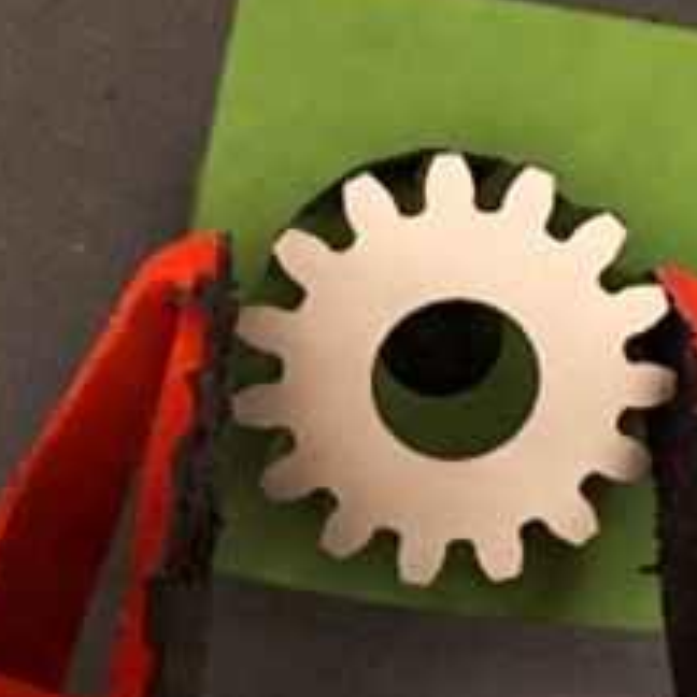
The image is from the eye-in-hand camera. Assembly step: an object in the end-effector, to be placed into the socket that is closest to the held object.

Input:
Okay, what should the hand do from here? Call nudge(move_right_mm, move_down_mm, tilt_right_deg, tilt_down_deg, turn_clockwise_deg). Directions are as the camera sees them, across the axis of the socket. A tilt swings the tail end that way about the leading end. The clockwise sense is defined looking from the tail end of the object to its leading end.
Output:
nudge(-0.1, -0.3, -1, -3, 0)
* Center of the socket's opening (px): [438, 330]
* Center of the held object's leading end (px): [439, 335]
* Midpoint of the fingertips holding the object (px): [449, 309]
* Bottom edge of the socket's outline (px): [437, 505]
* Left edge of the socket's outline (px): [254, 329]
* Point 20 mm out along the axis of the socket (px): [446, 351]

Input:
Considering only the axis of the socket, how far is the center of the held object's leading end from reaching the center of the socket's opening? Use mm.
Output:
Can't tell exactly when looking along the axis: roughly 0 to 13 mm. A side view would settle it.
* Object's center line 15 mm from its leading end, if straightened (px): [446, 351]
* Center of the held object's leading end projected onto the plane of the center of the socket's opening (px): [439, 333]
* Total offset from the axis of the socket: 0.3 mm
